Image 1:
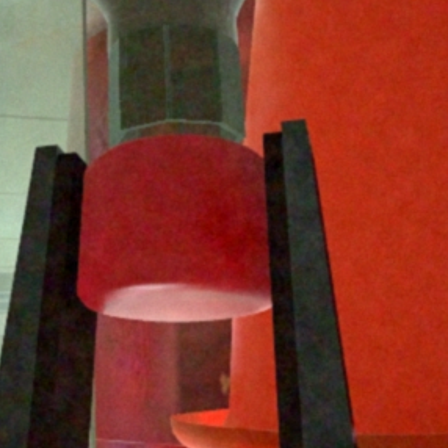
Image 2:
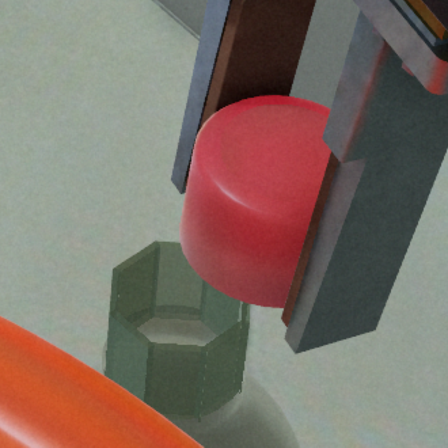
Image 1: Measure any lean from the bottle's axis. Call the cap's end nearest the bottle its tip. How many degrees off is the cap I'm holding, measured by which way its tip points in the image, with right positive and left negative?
2°

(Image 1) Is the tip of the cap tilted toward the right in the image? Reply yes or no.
yes

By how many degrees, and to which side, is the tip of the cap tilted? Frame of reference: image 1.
2° to the right

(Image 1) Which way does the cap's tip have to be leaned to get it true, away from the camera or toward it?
Toward

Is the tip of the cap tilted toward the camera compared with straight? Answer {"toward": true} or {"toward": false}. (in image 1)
{"toward": false}

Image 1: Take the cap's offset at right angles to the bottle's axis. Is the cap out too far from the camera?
No
